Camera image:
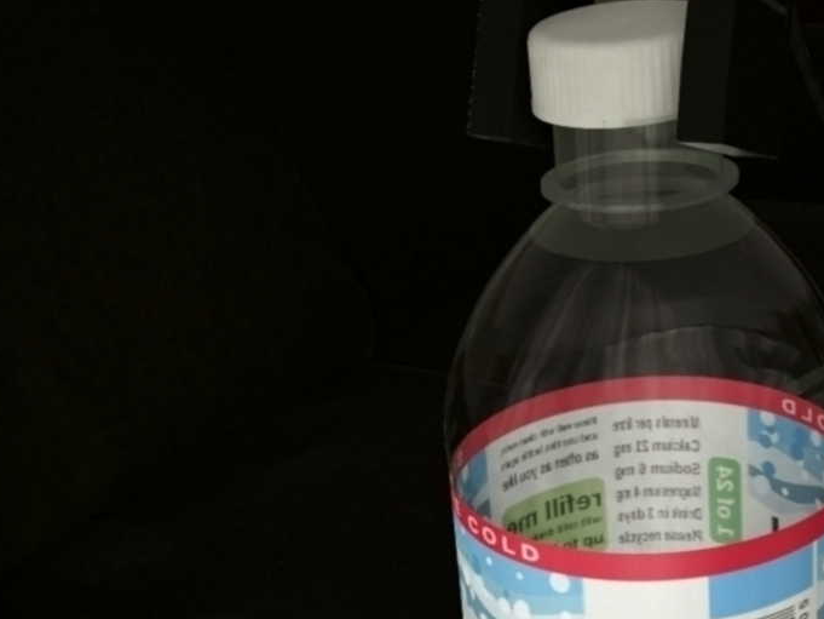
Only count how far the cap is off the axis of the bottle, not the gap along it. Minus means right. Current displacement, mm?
1 mm
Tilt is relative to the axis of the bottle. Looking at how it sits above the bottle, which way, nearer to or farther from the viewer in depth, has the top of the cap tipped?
Toward the viewer
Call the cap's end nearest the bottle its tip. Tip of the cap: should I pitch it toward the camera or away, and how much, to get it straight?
Toward, 2°
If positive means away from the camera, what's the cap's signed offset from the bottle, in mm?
+2 mm
